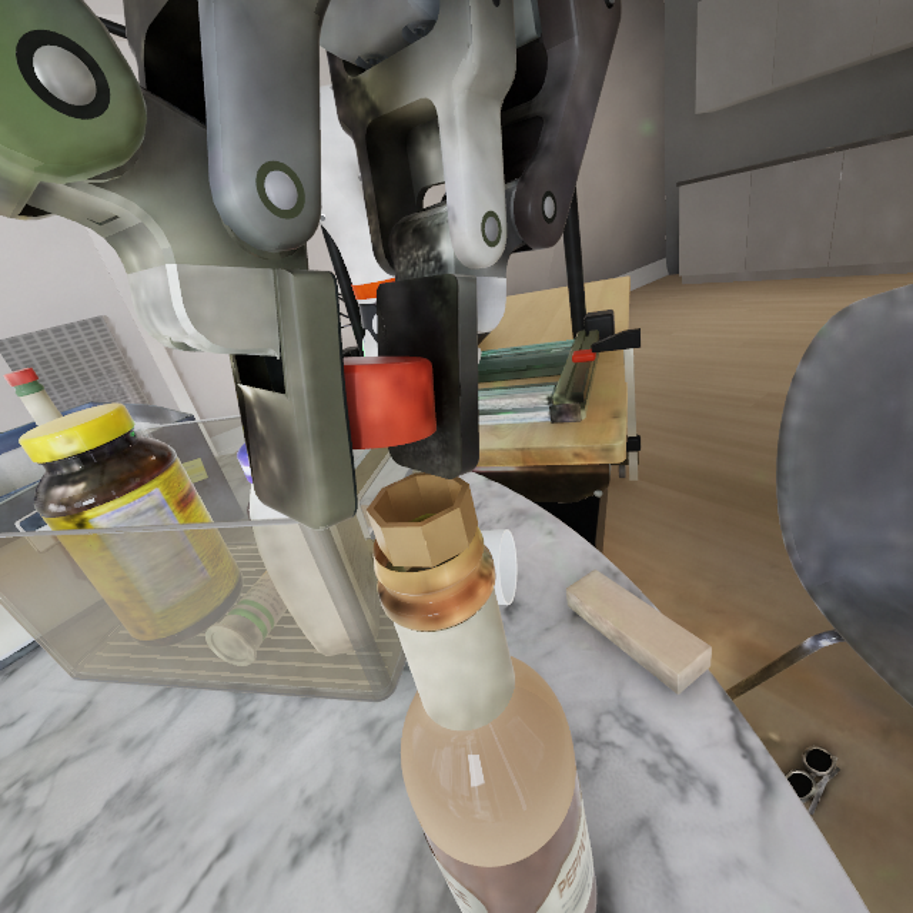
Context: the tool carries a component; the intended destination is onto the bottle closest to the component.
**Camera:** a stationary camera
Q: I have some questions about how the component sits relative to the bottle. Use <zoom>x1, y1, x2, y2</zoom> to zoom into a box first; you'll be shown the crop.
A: <zoom>260, 300, 550, 590</zoom>
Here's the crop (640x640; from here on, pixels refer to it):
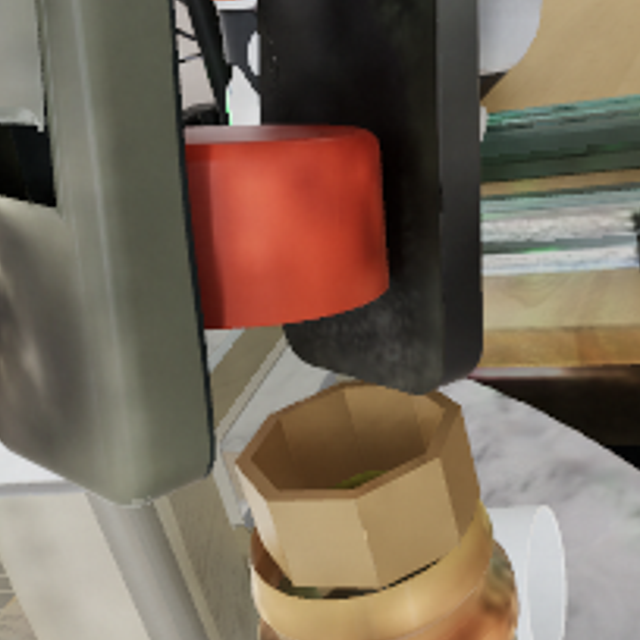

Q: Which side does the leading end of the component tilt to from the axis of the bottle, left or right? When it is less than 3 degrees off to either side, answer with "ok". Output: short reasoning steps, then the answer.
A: Leading end at [246, 292]
10 mm back along its center line: [237, 171]
If it were straight, that would be at [209, 179]
The difference has a component of 28.6 px right
At about 12.57 px/mm, that's 28.6 / 12.57 = 2.3 mm
Its top leans asin(2.3 / 10) = 13° that way, so its leading end points left
Answer: left

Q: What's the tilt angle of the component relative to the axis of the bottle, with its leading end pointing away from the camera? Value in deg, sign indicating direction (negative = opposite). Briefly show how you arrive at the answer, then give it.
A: If it were straight, the component would be seen about 70° from end-on
It's seen about 78° from end-on
Its top leans 78 - 70 = 8° away from the camera, so its leading end points toward the camera
Answer: -8

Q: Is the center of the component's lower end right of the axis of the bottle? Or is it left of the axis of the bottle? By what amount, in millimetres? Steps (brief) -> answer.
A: Leading end at [246, 292], bottle at [348, 433]
Gap along the axis ≈ 15.8 mm
Pushed straight on, it lands at [296, 448]
Its miss has a component of 53.4 px left
Scale that way ≈ 11.07 px/mm
Offset = 53.4 / 11.07 = 4.8 mm
Answer: 4.8 mm left

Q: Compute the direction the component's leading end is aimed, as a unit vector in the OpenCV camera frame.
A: [0.02, 0.96, 0.27]

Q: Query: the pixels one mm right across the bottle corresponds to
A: 11.0

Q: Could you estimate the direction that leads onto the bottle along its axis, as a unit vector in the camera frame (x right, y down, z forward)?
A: [0.21, 0.87, 0.44]
